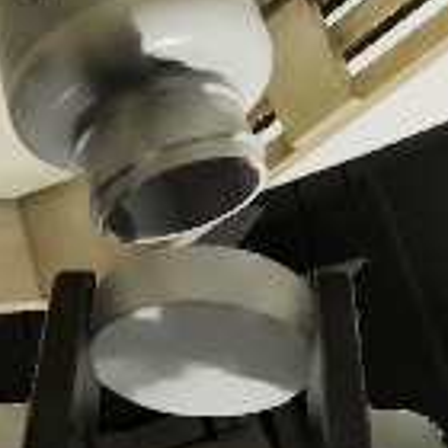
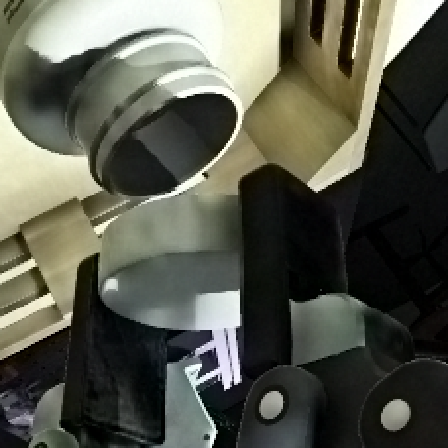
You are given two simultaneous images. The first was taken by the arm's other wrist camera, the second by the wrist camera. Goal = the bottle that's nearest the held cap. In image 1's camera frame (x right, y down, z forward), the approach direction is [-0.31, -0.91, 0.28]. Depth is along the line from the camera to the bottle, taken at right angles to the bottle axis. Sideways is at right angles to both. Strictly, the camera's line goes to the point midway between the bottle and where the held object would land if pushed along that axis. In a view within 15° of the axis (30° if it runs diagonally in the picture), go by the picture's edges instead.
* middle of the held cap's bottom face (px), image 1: (204, 313)
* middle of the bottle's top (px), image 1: (184, 203)
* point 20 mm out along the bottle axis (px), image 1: (217, 296)
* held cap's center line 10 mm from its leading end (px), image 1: (201, 362)
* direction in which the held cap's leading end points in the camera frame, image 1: [0.06, -0.82, 0.57]
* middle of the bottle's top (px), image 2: (175, 147)
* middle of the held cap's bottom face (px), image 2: (203, 244)
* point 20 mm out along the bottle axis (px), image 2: (222, 218)
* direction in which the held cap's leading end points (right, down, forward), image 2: [0.03, -0.80, 0.60]
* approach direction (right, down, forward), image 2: [-0.43, -0.68, 0.59]
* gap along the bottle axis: 23.8 mm
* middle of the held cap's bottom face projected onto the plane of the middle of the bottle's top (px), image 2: (147, 157)
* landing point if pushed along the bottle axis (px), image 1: (164, 198)
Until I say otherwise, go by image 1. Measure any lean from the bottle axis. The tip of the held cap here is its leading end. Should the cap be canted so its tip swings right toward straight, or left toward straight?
Left
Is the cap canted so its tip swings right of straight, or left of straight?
Right
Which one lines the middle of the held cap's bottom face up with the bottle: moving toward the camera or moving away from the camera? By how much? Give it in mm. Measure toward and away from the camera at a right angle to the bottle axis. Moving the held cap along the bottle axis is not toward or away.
6.0 mm away
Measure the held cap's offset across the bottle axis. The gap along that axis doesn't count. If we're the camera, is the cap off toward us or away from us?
toward us
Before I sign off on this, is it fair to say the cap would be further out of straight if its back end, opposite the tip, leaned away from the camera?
No
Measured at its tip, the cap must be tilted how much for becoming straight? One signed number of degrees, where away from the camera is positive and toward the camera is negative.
-21°
